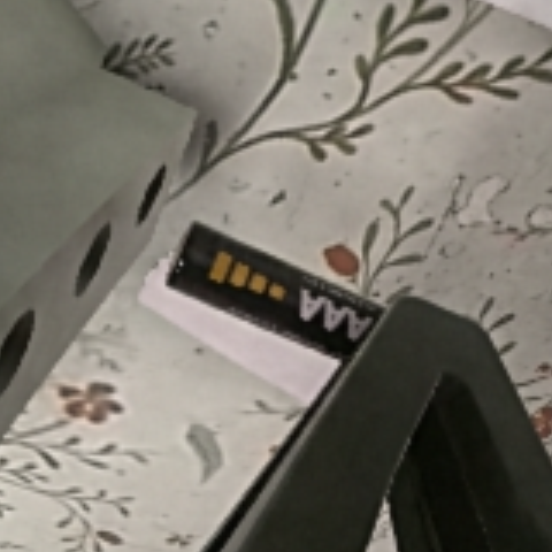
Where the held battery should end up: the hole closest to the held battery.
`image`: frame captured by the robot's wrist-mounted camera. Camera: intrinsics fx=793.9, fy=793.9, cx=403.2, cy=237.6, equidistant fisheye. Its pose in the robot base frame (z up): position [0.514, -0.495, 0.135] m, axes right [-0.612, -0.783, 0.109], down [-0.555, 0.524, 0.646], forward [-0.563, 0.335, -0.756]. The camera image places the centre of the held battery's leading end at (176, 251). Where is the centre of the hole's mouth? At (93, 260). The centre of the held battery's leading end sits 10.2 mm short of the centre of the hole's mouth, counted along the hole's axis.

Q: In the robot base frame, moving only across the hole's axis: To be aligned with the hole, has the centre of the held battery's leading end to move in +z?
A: yes
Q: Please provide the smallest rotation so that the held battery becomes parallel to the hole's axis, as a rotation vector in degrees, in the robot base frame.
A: [-2, 8, 7]
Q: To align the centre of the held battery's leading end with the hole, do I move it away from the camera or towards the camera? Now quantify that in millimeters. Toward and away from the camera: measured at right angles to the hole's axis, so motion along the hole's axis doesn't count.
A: Unclear from this view: probably between 7.0 mm towards and 3.0 mm away. I'd look again from closer, or from another side.
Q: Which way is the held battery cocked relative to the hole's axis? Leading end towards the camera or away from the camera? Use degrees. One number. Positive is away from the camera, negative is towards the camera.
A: -10.7
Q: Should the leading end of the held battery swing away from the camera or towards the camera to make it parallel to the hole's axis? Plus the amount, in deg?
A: 10.7° away
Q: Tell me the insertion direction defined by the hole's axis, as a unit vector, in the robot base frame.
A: [0.86, 0.44, -0.26]
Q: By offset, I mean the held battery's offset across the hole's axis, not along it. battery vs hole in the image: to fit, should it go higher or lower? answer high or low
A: low
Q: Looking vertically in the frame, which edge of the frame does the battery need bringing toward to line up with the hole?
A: The bottom edge
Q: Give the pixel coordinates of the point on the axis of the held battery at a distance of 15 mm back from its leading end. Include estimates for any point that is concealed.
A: (272, 294)
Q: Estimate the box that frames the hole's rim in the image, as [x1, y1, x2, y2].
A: [74, 222, 111, 297]
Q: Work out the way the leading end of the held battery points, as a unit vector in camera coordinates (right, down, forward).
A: [-0.85, -0.41, -0.32]
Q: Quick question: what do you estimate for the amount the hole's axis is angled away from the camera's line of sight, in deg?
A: 78.2
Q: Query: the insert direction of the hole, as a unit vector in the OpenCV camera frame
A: [-0.90, -0.41, -0.14]
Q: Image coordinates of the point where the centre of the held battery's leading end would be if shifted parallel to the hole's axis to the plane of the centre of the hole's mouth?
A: (111, 221)
